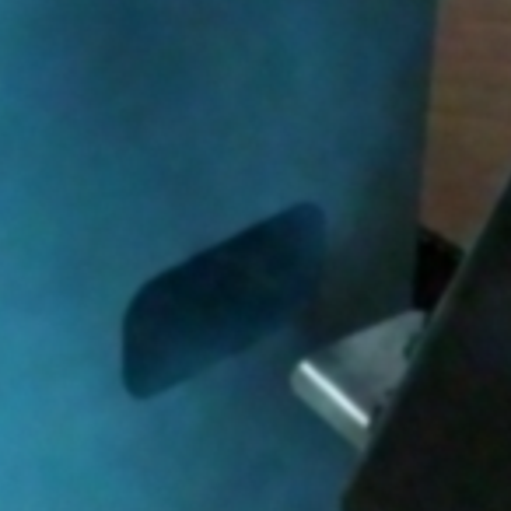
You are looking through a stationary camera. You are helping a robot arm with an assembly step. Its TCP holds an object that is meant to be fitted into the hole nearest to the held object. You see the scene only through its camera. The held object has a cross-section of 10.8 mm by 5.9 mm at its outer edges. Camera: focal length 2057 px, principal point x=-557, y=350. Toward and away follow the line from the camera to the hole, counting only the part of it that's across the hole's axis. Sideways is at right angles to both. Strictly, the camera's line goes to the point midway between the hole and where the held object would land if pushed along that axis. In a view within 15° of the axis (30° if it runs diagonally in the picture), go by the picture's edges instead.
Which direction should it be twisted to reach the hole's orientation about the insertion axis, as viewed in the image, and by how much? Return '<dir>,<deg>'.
counterclockwise,10
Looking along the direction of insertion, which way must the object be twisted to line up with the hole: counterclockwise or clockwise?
counterclockwise
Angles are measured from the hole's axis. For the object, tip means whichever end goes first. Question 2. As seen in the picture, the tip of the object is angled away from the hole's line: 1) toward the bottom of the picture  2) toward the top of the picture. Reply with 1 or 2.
2
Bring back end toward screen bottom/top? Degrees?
Toward screen top, 7°
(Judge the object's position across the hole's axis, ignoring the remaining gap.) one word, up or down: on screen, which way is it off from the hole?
up
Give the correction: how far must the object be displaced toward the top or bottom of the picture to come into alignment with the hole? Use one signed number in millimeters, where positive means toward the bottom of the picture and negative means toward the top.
+1.5 mm
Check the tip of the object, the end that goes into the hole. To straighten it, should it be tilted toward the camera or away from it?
Away from it
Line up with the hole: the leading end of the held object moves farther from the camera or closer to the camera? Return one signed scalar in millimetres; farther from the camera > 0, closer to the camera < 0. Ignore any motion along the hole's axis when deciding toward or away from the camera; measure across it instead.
1.3
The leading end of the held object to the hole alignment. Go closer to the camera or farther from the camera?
Farther
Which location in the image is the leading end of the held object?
x=354, y=346
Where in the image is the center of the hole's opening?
x=224, y=301
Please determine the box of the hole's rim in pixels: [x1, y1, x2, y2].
[122, 202, 324, 398]
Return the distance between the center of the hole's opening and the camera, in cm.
10.9 cm
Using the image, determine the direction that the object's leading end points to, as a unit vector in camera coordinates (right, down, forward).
[-0.47, -0.63, 0.62]
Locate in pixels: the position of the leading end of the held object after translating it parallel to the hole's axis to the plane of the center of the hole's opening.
x=230, y=267
